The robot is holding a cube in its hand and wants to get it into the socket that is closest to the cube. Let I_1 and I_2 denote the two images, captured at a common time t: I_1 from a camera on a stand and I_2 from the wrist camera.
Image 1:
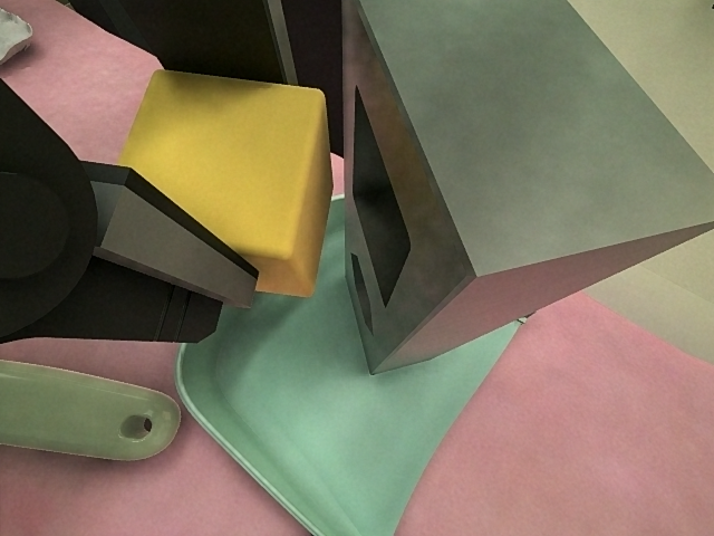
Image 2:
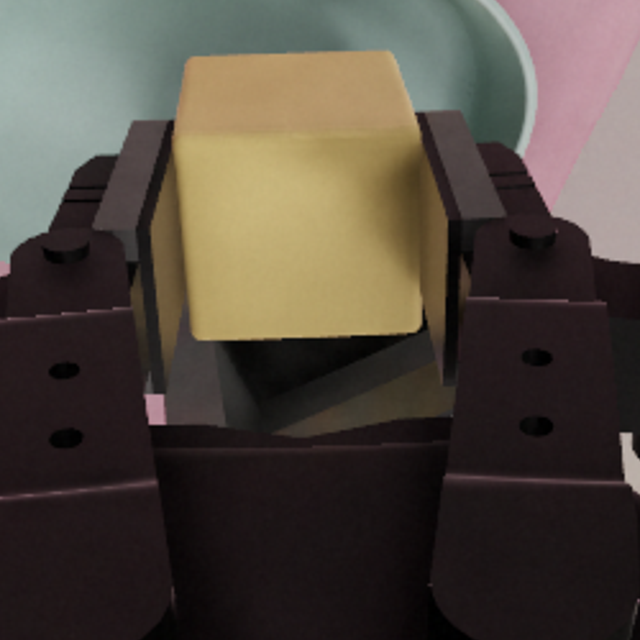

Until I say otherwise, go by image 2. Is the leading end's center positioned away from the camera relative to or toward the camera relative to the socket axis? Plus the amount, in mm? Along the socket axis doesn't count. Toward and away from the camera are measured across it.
toward, 1.2 mm
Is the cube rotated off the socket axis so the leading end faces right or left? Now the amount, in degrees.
left, 22°
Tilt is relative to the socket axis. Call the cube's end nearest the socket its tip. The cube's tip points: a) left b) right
a
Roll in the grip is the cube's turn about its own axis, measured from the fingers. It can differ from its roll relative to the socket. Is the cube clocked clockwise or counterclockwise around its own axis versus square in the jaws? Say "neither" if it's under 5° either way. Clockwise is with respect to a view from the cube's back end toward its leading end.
neither
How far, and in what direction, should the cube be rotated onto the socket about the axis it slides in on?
7 degrees counterclockwise
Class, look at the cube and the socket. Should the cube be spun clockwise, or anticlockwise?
anticlockwise
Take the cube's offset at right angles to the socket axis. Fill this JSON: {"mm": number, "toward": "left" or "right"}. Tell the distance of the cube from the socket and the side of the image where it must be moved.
{"mm": 2.1, "toward": "left"}
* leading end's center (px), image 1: (319, 211)
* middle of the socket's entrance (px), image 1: (372, 212)
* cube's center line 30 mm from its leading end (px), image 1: (181, 190)
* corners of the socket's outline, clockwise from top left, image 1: (355, 81), (413, 243), (385, 309), (352, 196)
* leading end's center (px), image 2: (303, 283)
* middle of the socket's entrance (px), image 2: (318, 340)
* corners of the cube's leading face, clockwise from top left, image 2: (202, 236), (396, 227), (422, 337), (190, 347)
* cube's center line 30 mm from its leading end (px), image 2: (296, 97)
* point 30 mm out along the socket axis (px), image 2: (235, 187)
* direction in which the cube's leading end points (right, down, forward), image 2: [0.05, 0.95, 0.32]
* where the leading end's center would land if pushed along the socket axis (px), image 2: (332, 337)
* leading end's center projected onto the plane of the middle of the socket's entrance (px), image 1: (370, 201)
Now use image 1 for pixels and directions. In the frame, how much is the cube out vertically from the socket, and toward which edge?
2.4 mm, toward the top edge
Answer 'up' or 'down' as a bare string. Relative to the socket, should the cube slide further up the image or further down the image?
down
